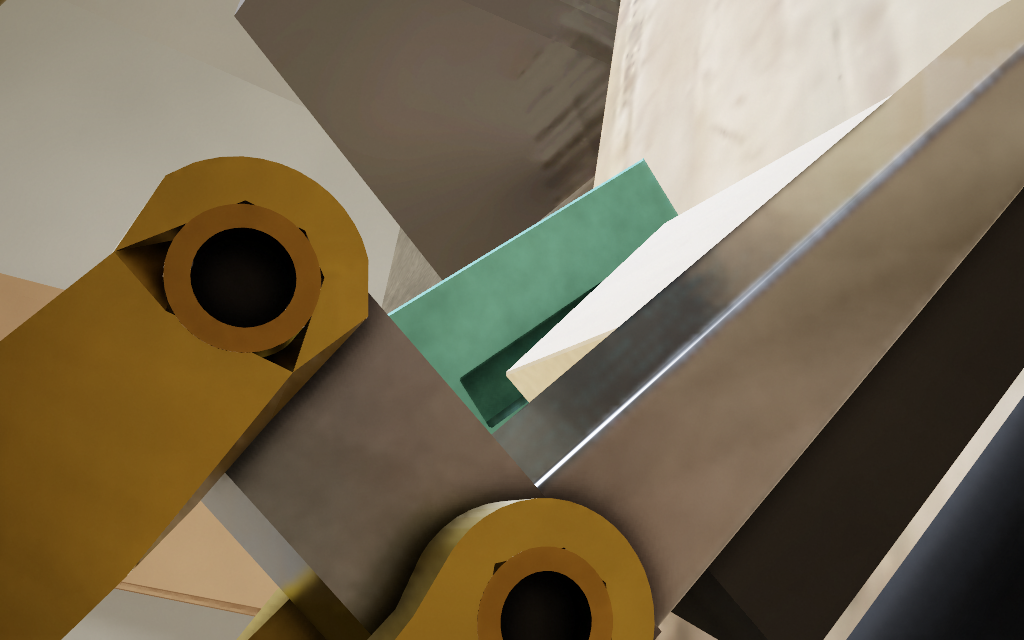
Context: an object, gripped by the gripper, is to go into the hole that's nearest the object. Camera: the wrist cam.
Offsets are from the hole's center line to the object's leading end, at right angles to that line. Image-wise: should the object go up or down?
Down
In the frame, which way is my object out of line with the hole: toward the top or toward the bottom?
top
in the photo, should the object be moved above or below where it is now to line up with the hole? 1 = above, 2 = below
2
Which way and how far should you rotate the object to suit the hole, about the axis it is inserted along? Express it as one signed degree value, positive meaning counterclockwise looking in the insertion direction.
-8.4°
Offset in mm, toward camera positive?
4 mm
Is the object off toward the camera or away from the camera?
toward the camera
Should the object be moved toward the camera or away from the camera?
away from the camera
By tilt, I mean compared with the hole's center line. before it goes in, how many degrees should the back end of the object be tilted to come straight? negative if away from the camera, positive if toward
-7.3°
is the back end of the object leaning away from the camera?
no
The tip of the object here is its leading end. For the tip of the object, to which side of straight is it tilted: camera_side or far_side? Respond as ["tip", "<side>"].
["tip", "far_side"]
